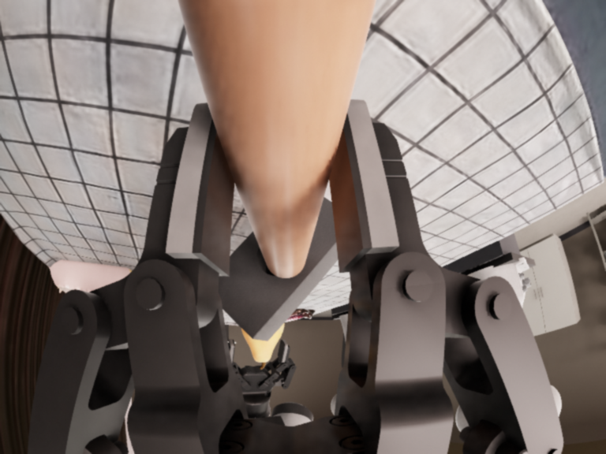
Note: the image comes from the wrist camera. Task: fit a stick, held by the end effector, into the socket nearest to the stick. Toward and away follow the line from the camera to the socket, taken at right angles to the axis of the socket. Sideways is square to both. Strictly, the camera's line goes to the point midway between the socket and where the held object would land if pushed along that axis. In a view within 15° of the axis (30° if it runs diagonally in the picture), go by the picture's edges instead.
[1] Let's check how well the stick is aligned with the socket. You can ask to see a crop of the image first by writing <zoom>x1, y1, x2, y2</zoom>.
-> <zoom>220, 190, 360, 330</zoom>
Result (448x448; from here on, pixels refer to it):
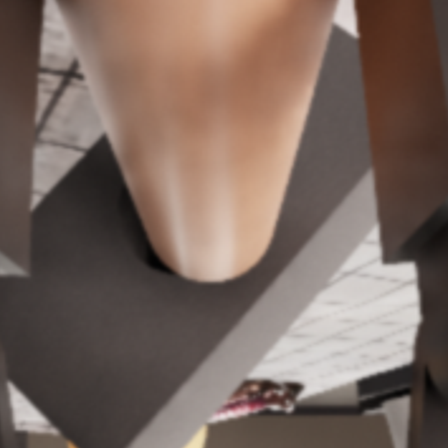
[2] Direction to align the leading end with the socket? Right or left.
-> Left
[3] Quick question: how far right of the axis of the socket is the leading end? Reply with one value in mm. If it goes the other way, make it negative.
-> 3.0
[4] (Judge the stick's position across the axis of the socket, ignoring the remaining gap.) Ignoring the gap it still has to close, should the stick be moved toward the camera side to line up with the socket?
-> No
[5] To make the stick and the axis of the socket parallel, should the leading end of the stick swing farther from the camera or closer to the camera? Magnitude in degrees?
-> 11 deg closer
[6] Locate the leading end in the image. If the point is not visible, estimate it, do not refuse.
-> (210, 219)
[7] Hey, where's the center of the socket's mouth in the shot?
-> (185, 206)
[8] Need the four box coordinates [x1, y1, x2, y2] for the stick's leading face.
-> [146, 159, 273, 282]
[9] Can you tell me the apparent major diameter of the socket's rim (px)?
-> 141
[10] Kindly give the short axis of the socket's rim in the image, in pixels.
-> 129
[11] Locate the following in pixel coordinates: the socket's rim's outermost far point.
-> (155, 151)
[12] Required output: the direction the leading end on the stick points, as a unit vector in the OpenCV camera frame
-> [-0.05, 0.33, 0.94]
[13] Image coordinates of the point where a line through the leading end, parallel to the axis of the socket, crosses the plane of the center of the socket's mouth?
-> (212, 224)
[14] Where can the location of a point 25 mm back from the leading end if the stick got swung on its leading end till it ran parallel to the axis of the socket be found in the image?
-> (185, 173)
